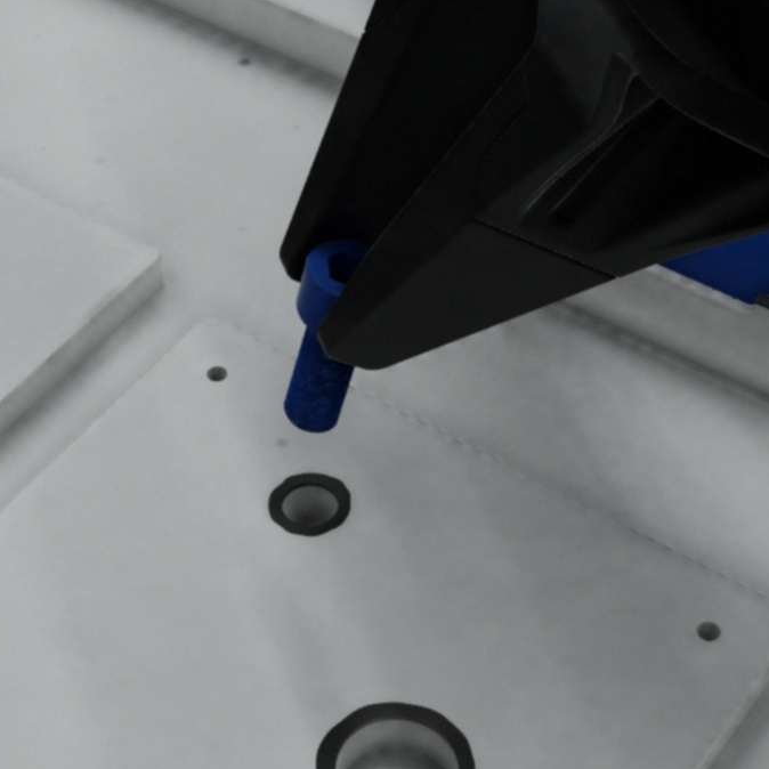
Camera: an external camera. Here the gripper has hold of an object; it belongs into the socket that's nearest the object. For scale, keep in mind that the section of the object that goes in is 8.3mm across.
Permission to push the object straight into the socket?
Not yet. Swing the object's back end 12 degrees left and 2 degrees toward the camera, pivoting on its bottom. Shift the object 0.3 cm away from the camera. Then push it straight in.
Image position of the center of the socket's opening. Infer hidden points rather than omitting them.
[310, 503]
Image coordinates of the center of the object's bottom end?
[310, 413]
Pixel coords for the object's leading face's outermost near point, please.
[311, 433]
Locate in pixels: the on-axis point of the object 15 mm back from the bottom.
[331, 339]
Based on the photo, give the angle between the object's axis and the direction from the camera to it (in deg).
46
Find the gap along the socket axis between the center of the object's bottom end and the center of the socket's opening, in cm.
2.4
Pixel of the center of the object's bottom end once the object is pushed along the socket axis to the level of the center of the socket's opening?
[313, 516]
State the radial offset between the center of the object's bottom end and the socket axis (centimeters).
0.3
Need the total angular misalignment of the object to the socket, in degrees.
13
